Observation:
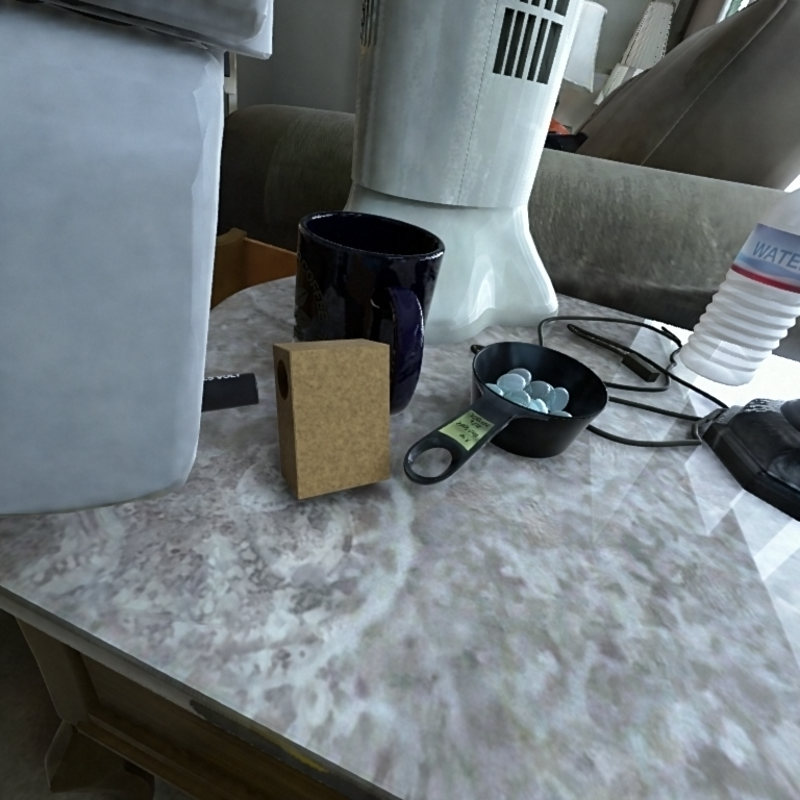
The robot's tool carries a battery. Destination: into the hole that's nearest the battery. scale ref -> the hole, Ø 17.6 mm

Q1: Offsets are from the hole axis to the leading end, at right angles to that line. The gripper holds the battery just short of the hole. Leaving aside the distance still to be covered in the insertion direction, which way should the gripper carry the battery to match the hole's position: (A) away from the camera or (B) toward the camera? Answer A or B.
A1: B
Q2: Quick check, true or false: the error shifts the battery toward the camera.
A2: False
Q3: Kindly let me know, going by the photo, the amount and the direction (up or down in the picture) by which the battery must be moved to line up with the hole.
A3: Up, 2.6 mm
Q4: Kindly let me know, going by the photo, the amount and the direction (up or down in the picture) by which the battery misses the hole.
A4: Down, 2.6 mm
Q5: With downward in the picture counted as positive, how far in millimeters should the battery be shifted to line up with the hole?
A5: -2.6 mm
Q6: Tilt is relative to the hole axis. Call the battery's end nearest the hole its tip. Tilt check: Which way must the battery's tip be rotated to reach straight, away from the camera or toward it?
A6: The tip must be rotated 7° away from the camera.
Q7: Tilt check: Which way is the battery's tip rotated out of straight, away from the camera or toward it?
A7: The tip is rotated 7° toward the camera.
